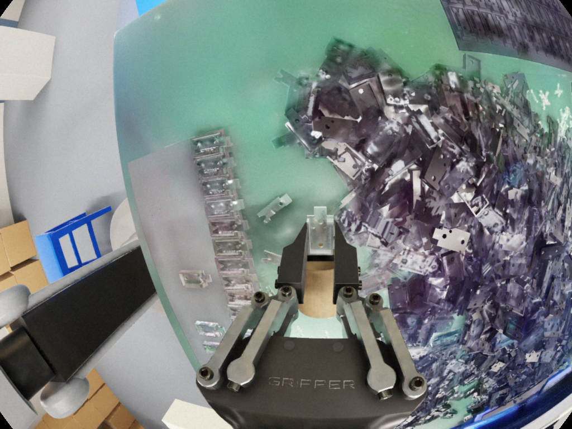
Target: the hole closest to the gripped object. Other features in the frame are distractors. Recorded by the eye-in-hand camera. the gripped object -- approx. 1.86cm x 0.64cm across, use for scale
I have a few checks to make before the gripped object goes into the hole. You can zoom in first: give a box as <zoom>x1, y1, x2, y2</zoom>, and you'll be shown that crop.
<zoom>260, 180, 360, 280</zoom>
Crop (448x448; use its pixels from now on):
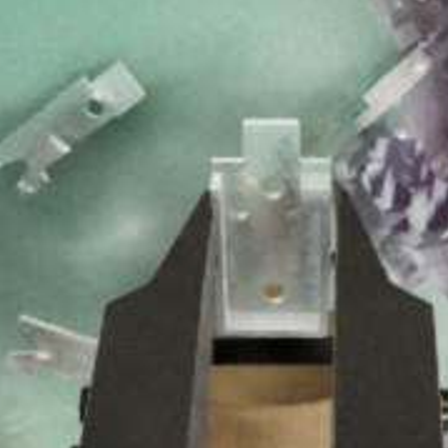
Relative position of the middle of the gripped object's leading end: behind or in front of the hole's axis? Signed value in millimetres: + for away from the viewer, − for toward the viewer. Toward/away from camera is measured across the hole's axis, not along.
1
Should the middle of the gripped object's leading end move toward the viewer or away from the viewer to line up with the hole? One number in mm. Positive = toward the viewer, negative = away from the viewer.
1
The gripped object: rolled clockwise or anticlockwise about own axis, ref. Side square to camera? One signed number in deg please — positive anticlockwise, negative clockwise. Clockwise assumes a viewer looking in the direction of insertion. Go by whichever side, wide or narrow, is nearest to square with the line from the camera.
-3.0
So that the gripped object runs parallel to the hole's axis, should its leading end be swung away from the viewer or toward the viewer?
Toward
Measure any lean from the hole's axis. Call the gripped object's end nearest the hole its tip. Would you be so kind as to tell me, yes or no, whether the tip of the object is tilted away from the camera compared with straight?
Yes
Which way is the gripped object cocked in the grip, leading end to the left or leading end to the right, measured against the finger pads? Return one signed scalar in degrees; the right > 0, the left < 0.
0.0
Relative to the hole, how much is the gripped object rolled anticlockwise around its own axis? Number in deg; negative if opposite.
-0.5
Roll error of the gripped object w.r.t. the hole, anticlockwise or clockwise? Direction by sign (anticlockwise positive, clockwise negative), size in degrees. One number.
-0.5
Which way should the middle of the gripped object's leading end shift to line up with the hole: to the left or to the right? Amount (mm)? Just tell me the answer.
0 mm
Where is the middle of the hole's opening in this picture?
x=275, y=351
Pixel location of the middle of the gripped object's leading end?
x=273, y=325
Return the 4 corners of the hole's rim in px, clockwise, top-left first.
x=212, y=339, x=340, y=337, x=341, y=362, x=206, y=364
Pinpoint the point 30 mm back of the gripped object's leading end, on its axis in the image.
x=271, y=173
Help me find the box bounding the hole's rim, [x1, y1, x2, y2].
[206, 337, 341, 364]
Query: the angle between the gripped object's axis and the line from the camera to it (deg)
50.5°
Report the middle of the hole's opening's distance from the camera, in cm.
18.4 cm
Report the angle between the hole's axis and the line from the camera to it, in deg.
65.5°
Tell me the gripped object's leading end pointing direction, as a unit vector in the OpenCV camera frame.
[0.09, 0.86, 0.50]
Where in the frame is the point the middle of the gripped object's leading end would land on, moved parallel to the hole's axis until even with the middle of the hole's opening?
x=273, y=349
